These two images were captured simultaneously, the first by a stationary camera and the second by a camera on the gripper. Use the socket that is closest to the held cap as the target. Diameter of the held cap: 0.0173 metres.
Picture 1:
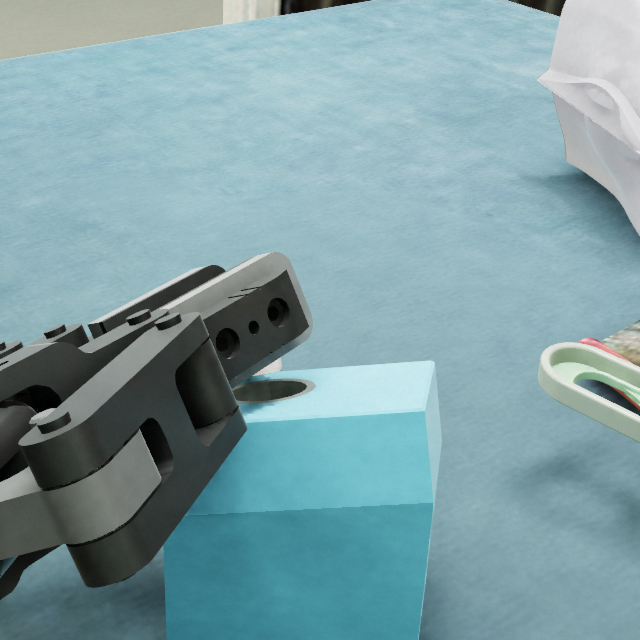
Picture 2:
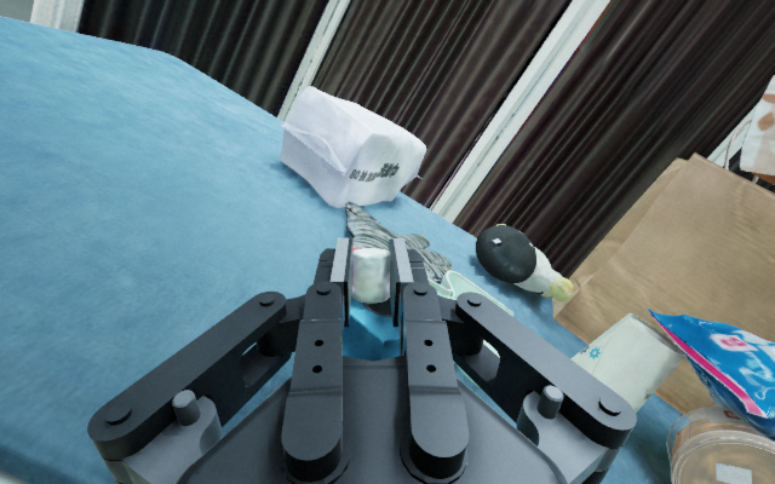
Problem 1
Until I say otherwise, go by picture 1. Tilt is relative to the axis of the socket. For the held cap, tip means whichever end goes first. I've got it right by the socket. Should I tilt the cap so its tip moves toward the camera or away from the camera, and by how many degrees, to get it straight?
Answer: Tip away from the camera, 10.3°
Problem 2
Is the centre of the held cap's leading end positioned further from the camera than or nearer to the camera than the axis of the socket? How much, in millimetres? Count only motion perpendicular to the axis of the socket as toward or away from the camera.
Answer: further, 5.9 mm
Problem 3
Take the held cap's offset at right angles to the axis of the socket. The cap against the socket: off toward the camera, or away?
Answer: away
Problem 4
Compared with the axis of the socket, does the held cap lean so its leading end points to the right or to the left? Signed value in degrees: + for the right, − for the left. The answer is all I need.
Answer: 0.6
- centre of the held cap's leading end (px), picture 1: (245, 375)
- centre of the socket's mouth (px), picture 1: (267, 390)
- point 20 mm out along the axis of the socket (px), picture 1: (257, 306)
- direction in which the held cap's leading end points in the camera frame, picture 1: [0.13, 0.99, 0.00]
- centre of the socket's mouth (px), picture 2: (385, 305)
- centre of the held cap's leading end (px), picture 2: (370, 297)
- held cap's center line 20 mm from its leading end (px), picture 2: (371, 255)
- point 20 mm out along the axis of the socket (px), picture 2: (393, 265)
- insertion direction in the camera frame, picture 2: [-0.18, 0.95, 0.27]
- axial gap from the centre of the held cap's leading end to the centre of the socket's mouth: 2.8 mm
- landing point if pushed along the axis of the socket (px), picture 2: (369, 302)
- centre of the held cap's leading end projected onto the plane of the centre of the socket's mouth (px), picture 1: (246, 387)
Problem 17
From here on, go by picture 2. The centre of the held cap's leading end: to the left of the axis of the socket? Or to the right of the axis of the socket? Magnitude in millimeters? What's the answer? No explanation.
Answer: left, 7.5 mm
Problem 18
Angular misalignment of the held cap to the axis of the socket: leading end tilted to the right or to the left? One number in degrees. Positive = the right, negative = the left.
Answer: 8.9
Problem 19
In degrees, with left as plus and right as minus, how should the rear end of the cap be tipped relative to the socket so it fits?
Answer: -8.9°
